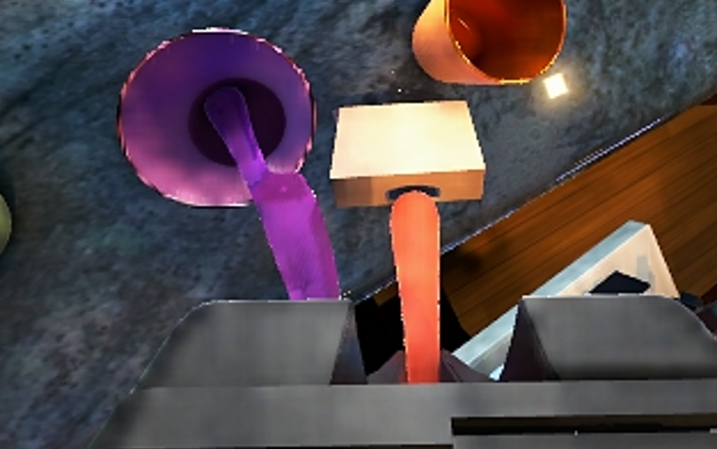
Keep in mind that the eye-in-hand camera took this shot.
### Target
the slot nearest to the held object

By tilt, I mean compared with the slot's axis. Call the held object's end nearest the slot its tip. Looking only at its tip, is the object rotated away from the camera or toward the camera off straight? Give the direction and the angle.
Toward the camera, 7.7°

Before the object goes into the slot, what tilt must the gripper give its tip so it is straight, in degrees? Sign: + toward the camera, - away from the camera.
-7.7°
